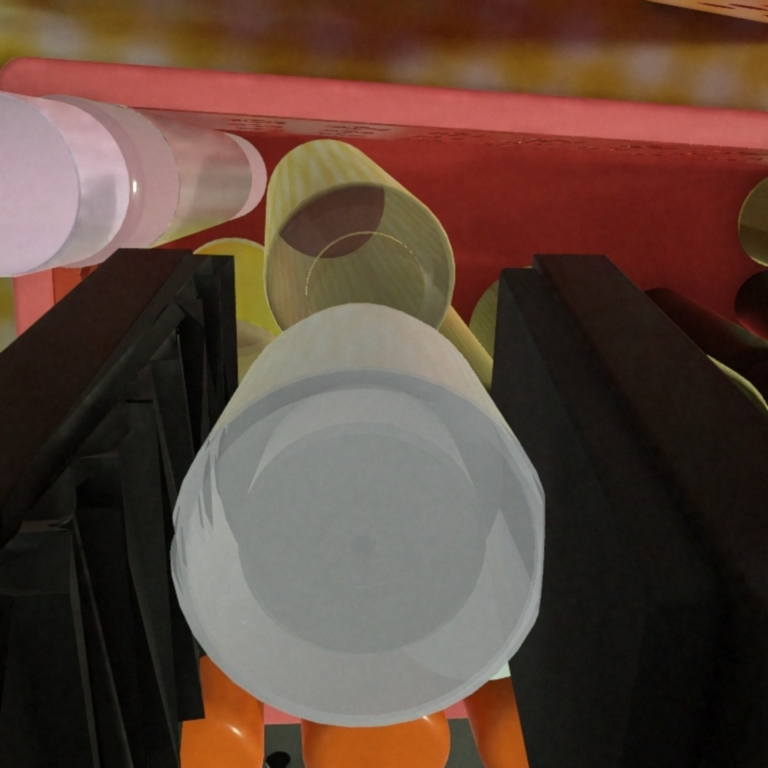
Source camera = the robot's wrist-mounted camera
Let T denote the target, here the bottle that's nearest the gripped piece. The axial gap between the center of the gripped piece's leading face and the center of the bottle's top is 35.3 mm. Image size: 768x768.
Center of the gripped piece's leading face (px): x=360, y=405
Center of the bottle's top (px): x=366, y=293
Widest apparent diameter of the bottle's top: 121 px
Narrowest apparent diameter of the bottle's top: 116 px
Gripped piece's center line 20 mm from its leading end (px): x=361, y=453
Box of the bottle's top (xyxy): [306, 233, 425, 350]
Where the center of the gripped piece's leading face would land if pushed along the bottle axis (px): x=337, y=319
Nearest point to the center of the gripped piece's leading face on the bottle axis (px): x=400, y=370
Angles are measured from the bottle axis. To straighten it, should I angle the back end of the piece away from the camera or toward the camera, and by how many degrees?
Away from the camera, 10 degrees
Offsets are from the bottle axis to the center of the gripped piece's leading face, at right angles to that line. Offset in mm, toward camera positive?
-2 mm
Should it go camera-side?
Yes.
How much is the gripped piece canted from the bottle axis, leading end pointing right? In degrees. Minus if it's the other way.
2
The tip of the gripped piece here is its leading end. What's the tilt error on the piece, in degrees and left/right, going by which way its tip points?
2° right
